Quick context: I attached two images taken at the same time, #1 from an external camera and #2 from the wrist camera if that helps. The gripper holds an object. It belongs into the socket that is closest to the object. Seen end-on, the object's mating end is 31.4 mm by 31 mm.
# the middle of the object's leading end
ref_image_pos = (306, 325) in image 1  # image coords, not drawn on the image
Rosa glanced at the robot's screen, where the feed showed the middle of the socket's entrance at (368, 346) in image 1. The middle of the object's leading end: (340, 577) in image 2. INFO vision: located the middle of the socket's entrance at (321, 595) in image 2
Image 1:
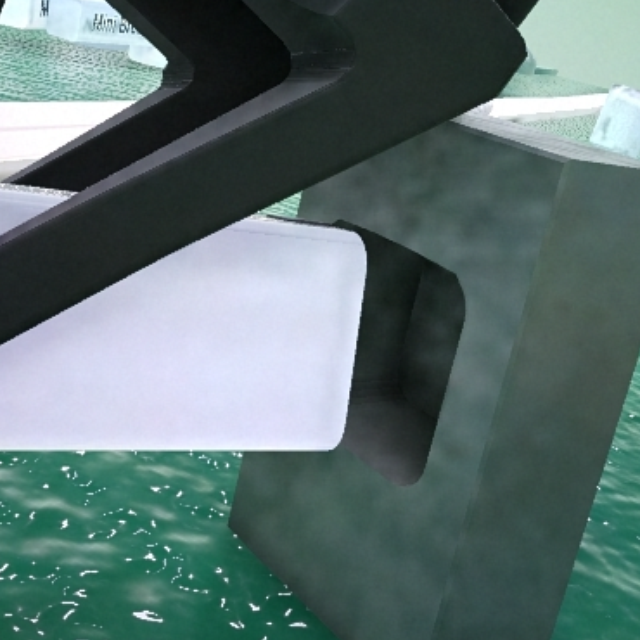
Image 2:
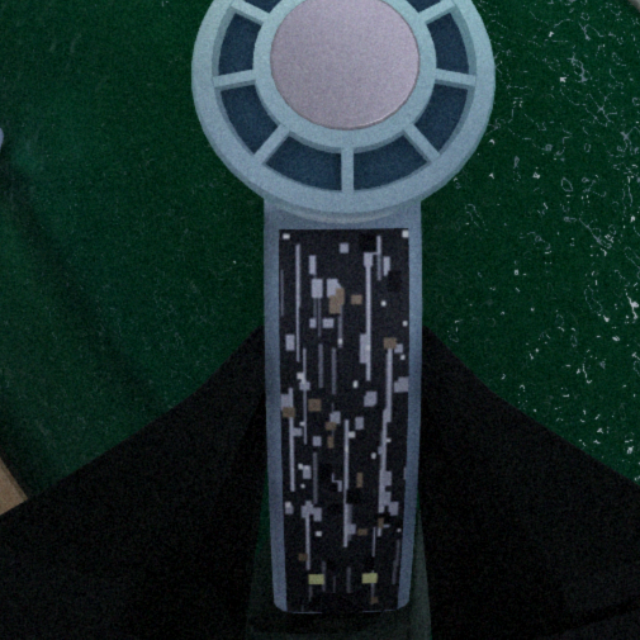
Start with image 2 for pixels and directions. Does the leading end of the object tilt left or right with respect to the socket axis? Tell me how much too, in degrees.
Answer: left, 12°
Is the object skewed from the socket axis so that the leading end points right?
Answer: no
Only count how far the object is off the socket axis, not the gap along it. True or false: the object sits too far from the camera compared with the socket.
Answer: False
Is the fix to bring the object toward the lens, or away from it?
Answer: Away from the lens, 3.1 mm.
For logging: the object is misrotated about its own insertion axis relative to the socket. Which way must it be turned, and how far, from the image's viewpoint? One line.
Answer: clockwise 11 degrees
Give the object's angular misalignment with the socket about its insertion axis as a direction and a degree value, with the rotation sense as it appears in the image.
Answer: anticlockwise 11 deg
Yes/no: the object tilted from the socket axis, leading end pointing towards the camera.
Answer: no
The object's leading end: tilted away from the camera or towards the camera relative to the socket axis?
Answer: away
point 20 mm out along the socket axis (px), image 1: (258, 351)
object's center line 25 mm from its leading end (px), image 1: (142, 314)
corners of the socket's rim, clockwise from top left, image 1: (325, 209), (475, 280), (416, 501), (281, 400)
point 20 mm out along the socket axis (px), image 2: (303, 538)
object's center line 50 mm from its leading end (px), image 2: (341, 404)
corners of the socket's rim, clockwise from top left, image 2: (279, 564), (390, 556), (377, 631), (241, 631)
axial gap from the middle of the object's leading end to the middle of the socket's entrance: 6.9 mm
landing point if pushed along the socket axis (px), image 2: (346, 595)
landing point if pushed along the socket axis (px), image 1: (341, 324)
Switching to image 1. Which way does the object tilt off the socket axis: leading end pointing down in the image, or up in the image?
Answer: down
